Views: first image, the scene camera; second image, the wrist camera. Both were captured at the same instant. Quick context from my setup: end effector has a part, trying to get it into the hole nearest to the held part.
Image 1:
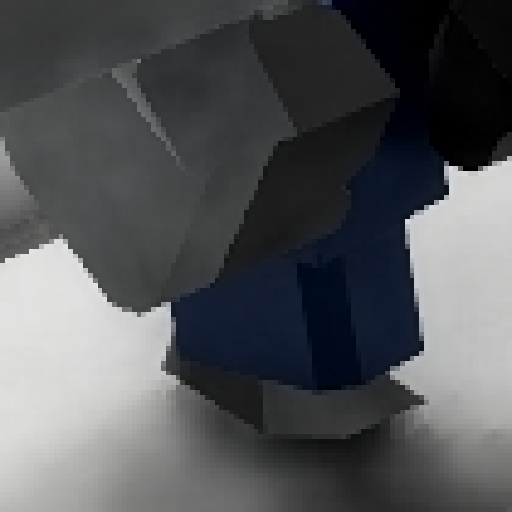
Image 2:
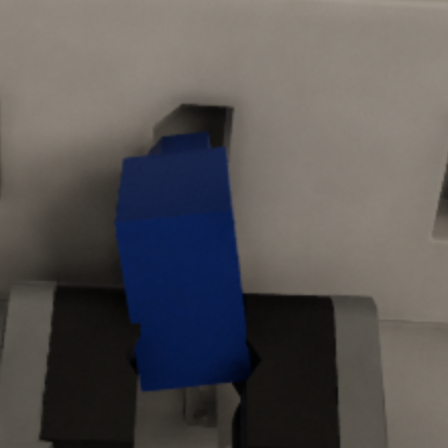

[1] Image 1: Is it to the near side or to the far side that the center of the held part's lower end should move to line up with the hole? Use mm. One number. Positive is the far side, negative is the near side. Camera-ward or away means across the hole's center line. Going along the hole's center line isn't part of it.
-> 2

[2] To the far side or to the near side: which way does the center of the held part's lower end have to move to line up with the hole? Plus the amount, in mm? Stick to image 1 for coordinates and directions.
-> far side, 2 mm

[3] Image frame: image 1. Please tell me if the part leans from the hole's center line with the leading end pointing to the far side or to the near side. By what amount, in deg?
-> near side, 7 deg
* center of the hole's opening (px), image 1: [276, 372]
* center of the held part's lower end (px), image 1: [289, 351]
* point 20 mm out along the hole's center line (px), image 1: [253, 99]
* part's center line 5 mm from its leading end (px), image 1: [278, 280]
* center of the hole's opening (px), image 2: [188, 167]
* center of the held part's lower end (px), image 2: [184, 192]
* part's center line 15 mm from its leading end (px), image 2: [185, 250]
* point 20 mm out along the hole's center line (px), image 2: [187, 262]
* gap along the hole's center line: 3 mm
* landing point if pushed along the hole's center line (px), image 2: [184, 181]
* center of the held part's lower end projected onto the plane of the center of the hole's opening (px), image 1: [292, 387]

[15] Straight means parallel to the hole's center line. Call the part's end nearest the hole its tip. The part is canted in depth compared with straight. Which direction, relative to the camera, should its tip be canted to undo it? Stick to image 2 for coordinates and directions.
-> Toward the camera
